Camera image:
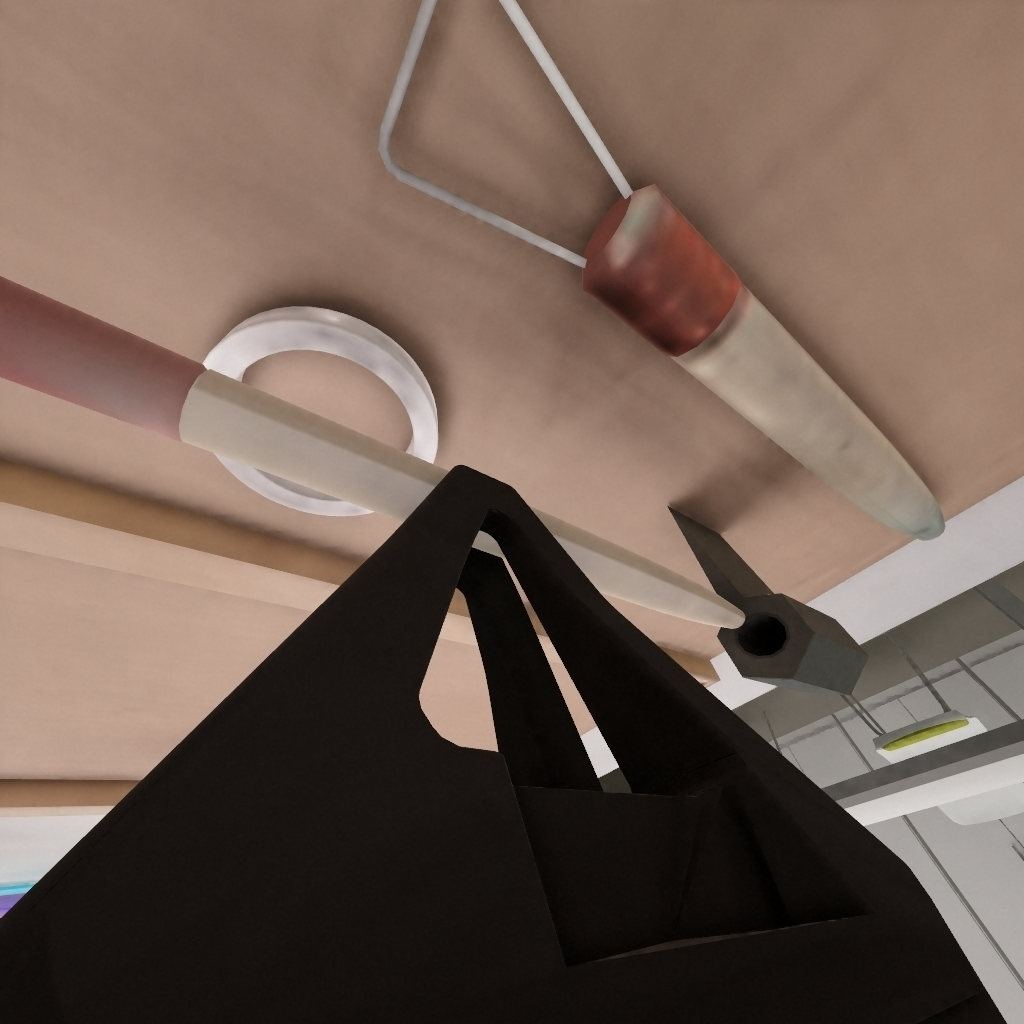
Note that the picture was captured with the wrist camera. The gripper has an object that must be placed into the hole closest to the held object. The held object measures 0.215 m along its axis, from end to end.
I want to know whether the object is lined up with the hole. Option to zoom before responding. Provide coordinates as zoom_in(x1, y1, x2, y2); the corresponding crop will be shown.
zoom_in(610, 520, 820, 730)
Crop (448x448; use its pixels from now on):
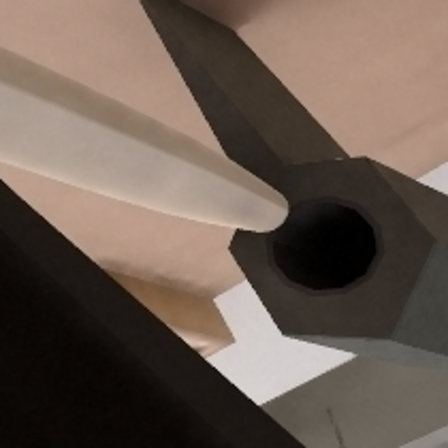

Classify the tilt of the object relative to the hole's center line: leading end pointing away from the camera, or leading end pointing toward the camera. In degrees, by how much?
3 degrees toward

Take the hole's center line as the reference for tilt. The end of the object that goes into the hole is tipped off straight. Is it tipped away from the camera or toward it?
toward

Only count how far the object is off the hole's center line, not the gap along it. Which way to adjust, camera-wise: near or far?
Near.
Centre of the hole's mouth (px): [322, 245]
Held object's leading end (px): [269, 213]
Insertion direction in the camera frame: [0.81, 0.33, 0.48]
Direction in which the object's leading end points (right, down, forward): [0.83, 0.35, 0.43]
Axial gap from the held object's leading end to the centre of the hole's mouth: 3 mm
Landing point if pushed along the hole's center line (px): [279, 216]
